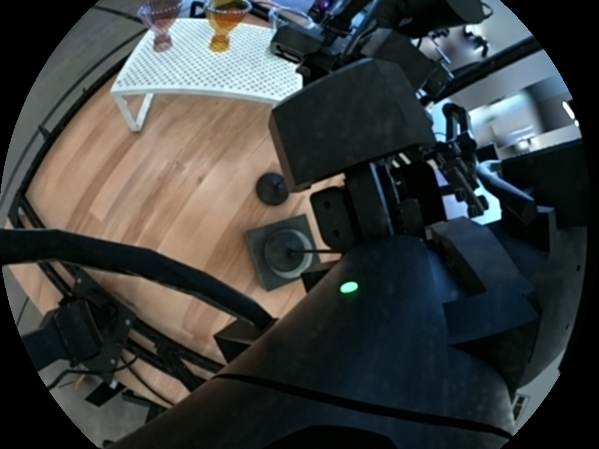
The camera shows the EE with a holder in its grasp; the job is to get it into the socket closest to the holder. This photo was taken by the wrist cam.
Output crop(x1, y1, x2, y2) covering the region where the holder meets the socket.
crop(240, 190, 370, 320)
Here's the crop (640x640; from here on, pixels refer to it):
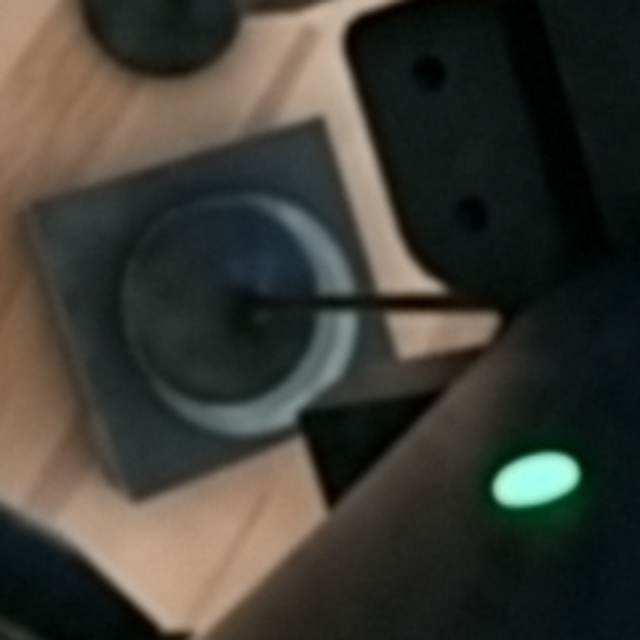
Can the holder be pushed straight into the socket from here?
Not yet. Swing the holder's rear end 3° toward the camera, pivoting on its leading end. Shift the holder 3.6 mm down in the image and 15.3 mm away from the camera. Then slide it straight in.
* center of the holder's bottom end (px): (223, 302)
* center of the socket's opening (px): (248, 314)
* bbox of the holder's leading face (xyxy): [123, 199, 315, 406]
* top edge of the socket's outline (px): (252, 213)
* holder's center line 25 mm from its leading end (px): (253, 302)
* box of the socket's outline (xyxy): [150, 213, 339, 414]
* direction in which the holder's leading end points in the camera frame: [-0.44, 0.11, 0.89]
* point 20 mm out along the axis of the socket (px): (268, 315)
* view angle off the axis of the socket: 20°
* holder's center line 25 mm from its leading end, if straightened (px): (249, 303)
